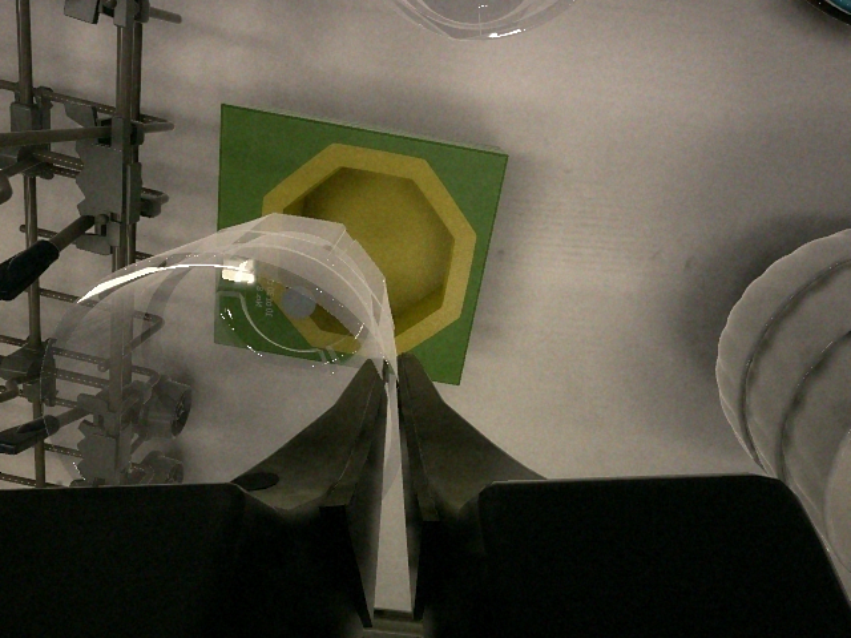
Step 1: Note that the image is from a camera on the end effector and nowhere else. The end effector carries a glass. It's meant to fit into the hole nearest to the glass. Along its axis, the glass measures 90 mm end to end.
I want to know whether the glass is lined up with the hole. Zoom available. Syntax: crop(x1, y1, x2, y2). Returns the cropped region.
crop(130, 80, 580, 530)
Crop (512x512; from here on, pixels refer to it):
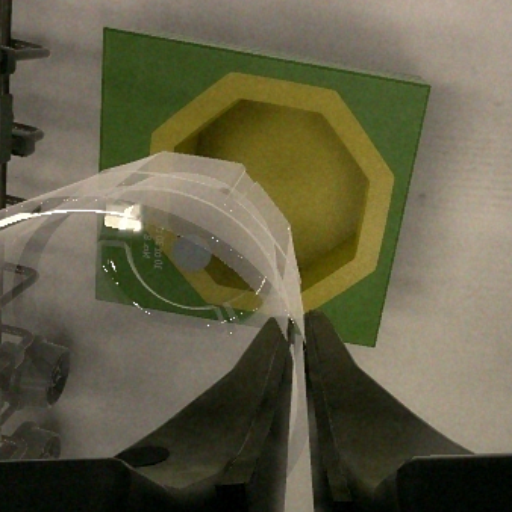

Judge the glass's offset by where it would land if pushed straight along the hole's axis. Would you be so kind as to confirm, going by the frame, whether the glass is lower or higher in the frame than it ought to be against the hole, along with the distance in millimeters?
Lower, 10.7 mm

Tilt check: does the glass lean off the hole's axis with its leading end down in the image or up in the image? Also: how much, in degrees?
up, 1 deg

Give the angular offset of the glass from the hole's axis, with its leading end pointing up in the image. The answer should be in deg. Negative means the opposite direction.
1

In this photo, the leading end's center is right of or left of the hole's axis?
left

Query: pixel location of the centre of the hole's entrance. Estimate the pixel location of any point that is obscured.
x=266, y=203

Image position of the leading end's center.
x=195, y=246

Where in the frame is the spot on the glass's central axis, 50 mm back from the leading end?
x=157, y=310

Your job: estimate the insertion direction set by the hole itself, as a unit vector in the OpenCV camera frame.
[0.05, -0.36, 0.93]

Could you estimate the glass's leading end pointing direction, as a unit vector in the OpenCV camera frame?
[-0.01, -0.38, 0.93]

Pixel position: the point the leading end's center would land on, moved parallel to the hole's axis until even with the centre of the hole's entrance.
x=207, y=231
